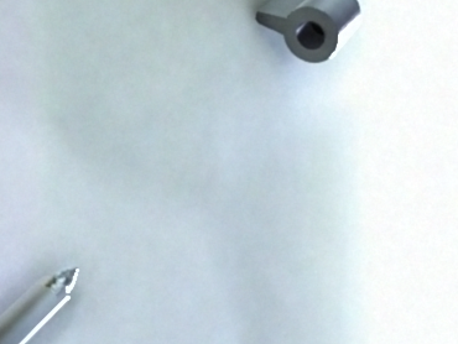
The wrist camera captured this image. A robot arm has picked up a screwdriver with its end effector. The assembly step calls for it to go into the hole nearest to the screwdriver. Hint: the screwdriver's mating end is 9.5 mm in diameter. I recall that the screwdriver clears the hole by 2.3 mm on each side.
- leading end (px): (76, 268)
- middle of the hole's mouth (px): (310, 35)
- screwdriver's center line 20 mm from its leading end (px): (35, 308)
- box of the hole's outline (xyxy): [296, 21, 324, 49]
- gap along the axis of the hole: 181.5 mm
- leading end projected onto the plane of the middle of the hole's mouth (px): (300, 45)
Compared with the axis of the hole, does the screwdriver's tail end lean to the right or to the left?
right
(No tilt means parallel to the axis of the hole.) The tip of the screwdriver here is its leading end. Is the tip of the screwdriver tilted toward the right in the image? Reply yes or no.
no
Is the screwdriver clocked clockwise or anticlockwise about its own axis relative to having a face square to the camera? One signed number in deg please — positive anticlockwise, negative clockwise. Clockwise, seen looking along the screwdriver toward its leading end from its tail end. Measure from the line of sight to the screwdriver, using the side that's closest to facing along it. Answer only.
29
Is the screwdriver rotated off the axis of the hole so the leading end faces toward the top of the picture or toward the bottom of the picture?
down
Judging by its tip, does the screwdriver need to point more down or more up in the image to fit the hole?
up
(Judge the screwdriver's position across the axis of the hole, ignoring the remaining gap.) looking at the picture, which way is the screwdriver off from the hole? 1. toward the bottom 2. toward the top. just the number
1
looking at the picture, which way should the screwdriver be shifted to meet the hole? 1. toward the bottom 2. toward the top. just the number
2
